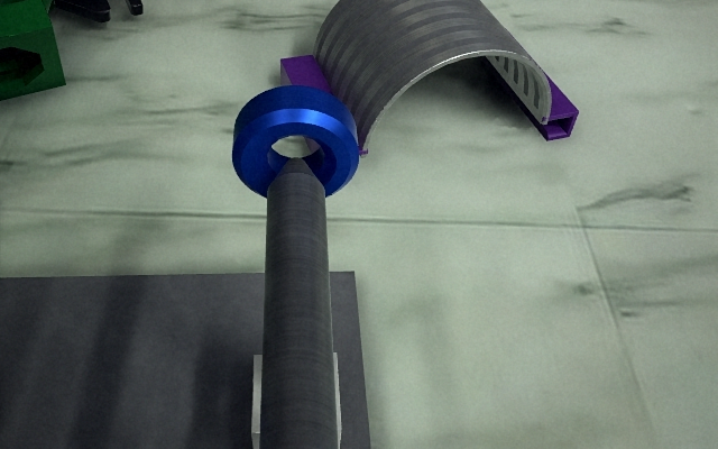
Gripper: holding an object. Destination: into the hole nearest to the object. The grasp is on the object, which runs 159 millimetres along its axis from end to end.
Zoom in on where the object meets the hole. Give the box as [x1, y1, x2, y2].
[200, 90, 410, 300]
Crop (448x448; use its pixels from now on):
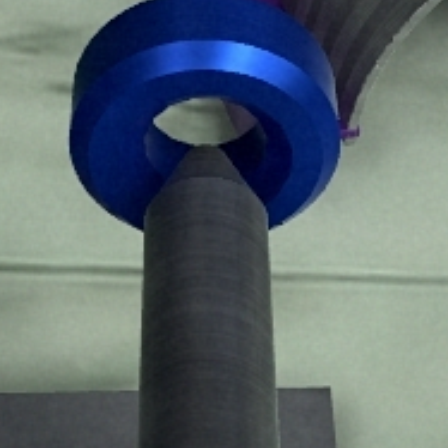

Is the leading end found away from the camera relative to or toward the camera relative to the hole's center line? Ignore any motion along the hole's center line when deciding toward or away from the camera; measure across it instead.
Toward

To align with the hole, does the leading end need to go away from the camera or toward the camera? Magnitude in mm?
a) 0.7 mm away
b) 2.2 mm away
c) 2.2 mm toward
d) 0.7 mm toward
a
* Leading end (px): [205, 157]
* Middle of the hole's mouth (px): [206, 161]
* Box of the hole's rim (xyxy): [126, 100, 285, 217]
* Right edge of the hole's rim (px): [287, 160]
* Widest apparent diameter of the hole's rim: 160 px
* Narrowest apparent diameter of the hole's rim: 117 px
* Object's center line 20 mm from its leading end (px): [207, 303]
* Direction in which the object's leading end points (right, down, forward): [-0.07, -0.73, 0.68]

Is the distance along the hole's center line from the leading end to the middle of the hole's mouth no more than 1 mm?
Yes
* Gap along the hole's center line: 0.3 mm
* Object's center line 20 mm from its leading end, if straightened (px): [208, 303]
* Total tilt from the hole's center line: 0.5°
